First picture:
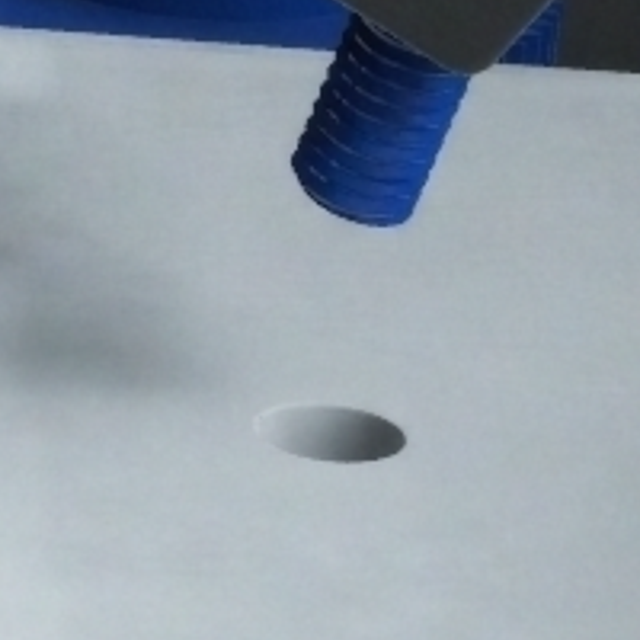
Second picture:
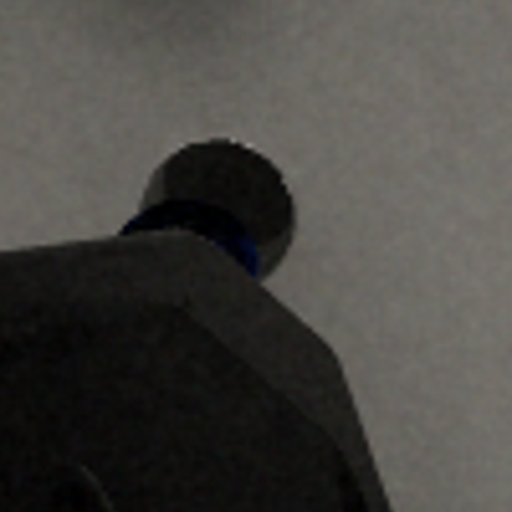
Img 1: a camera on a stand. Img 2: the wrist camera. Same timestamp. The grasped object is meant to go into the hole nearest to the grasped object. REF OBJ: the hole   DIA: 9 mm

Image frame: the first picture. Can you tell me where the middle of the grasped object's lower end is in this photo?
[350, 188]

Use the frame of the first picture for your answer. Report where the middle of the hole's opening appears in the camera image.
[330, 431]

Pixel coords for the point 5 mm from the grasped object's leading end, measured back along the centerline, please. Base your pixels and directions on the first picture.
[379, 121]

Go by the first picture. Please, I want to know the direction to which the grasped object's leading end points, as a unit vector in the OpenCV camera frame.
[-0.30, 0.78, 0.55]

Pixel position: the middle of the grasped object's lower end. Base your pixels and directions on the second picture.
[185, 261]

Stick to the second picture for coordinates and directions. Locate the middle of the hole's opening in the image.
[217, 216]

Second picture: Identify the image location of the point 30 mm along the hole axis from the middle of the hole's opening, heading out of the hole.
[165, 318]

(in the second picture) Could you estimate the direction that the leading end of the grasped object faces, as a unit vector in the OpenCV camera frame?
[0.06, -0.36, 0.93]

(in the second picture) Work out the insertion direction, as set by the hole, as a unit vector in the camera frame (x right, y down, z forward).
[0.07, -0.06, 1.00]

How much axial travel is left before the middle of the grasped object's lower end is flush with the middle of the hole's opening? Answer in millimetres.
15.8 mm

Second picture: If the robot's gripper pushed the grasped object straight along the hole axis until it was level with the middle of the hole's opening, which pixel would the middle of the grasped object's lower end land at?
[211, 211]

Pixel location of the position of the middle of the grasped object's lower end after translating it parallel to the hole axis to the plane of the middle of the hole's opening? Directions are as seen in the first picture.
[323, 430]

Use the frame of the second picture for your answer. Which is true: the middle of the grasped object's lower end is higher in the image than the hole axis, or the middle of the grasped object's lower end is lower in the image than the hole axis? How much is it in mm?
Higher, 0.3 mm

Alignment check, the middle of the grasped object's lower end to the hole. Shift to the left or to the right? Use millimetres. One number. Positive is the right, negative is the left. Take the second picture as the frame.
+0.3

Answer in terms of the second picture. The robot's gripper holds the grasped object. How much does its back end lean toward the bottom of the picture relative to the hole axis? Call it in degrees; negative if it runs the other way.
+18

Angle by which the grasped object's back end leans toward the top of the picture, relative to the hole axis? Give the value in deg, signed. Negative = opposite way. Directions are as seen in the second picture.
-18

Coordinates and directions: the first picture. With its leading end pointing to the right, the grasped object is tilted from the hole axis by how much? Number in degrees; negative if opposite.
-14

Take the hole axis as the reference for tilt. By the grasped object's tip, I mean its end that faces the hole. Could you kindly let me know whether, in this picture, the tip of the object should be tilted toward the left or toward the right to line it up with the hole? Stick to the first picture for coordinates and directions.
The tip should be tilted toward the right.

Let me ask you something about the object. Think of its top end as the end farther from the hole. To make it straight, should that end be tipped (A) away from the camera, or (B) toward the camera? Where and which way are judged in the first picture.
A

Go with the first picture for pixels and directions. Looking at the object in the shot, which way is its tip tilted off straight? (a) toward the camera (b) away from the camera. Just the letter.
b
